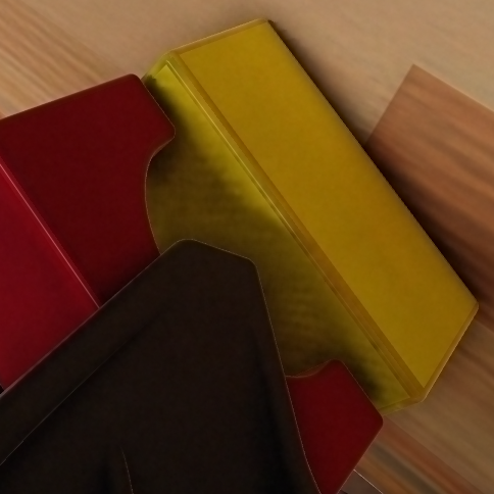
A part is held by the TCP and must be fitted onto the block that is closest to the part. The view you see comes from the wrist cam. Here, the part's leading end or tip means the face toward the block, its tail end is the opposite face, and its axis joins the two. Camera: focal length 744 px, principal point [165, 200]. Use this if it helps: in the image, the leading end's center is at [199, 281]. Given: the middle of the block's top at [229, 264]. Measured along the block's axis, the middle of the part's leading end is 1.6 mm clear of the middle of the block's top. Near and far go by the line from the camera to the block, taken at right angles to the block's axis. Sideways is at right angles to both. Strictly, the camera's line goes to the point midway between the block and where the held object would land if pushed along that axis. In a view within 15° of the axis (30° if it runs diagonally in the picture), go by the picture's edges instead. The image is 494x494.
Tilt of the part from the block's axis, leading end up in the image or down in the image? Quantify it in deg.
down, 1°
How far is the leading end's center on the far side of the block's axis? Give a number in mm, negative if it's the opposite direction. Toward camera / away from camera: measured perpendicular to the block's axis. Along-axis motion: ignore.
5.6
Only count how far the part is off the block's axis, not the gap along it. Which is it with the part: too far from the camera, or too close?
Too far from the camera, 5.6 mm.
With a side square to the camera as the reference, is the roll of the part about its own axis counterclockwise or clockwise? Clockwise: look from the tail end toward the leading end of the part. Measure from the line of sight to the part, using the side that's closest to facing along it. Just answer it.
clockwise
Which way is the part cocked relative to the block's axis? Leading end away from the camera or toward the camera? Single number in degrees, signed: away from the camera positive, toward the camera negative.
0
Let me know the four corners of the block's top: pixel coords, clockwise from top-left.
[165, 46], [428, 404], [285, 455], [68, 151]
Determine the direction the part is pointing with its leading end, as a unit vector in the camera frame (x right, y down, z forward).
[0.60, -0.35, 0.73]
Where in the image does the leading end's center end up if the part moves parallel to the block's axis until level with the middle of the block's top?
[204, 276]
